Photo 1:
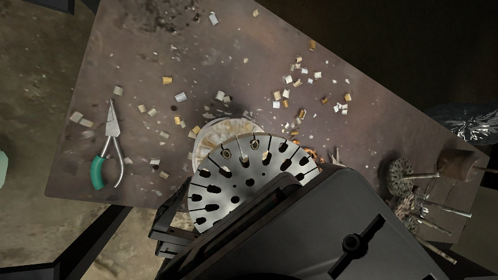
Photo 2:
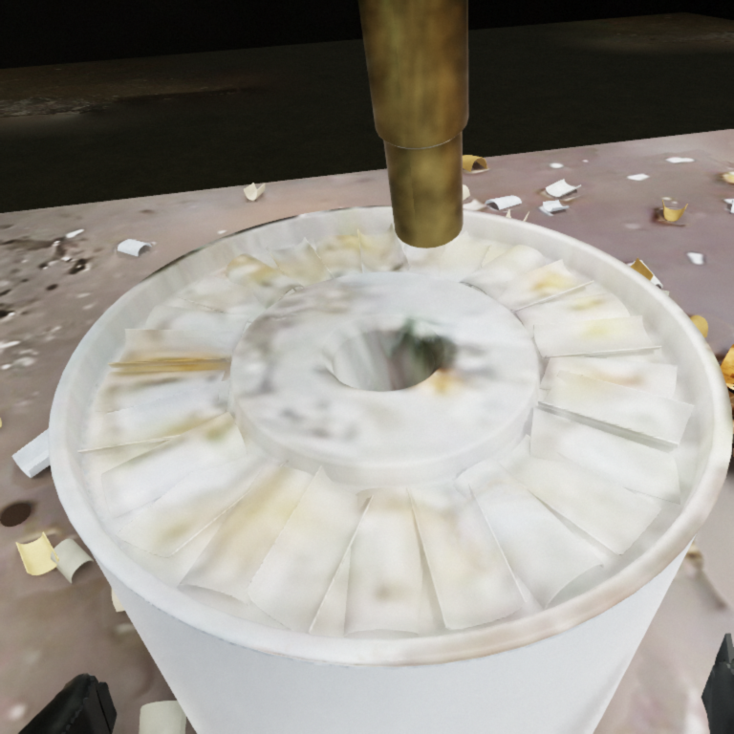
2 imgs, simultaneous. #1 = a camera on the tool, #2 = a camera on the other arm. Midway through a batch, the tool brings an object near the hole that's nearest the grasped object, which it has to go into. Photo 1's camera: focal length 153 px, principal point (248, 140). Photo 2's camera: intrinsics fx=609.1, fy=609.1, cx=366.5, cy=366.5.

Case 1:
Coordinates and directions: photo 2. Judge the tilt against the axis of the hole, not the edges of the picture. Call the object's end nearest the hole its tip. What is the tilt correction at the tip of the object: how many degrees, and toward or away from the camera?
12° toward the camera
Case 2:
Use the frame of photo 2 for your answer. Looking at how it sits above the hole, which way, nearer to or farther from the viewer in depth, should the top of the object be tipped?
Away from the viewer
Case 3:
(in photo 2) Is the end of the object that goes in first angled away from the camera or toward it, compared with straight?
away
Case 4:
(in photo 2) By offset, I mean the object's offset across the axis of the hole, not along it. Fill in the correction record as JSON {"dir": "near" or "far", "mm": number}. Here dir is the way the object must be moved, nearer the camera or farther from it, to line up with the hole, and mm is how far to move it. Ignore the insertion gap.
{"dir": "near", "mm": 6.9}
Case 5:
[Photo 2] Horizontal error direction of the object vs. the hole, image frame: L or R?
R
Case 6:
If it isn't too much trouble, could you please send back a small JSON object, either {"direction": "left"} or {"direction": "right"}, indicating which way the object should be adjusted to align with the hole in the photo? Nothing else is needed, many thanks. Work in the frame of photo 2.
{"direction": "left"}
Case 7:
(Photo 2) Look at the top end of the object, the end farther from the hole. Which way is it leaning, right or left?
Left
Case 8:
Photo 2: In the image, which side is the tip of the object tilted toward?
Right
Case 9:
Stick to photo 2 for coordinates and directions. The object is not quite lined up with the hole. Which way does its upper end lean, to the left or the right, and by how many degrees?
To the left, 5°
